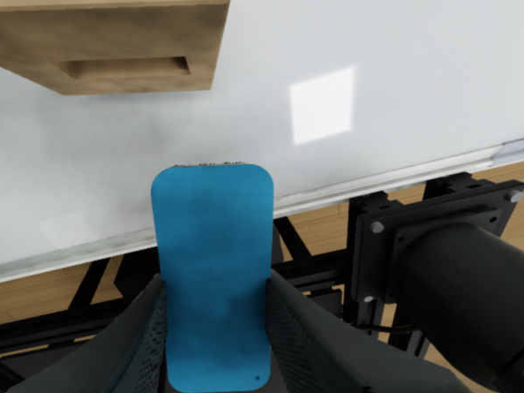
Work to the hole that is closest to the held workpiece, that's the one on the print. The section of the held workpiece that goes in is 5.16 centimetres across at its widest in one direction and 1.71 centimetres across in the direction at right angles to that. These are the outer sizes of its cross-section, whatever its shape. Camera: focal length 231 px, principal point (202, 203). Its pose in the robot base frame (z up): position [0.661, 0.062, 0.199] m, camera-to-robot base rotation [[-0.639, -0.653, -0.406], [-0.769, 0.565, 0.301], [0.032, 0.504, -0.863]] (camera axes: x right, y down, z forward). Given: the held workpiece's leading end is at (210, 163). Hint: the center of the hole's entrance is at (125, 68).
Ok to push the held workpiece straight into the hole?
Not yet. Move the held workpiece 32.9 mm left and 15.0 mm to the far side. Then guide it straight in.
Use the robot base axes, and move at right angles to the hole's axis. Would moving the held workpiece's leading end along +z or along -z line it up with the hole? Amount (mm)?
-z, 10.6 mm
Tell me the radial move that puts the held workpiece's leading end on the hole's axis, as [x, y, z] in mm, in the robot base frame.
[18.3, 29.4, -10.6]
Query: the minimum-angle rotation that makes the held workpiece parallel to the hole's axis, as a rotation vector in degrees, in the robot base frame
[0, 1, 0]
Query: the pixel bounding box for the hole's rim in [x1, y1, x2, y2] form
[52, 56, 190, 78]
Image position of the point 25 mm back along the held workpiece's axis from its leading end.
(212, 220)
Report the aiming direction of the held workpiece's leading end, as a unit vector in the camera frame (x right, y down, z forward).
[-0.04, -0.98, -0.21]
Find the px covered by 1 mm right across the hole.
2.4
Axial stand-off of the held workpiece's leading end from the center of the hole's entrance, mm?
41.0 mm
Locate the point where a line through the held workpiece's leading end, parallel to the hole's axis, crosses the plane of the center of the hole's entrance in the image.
(206, 54)
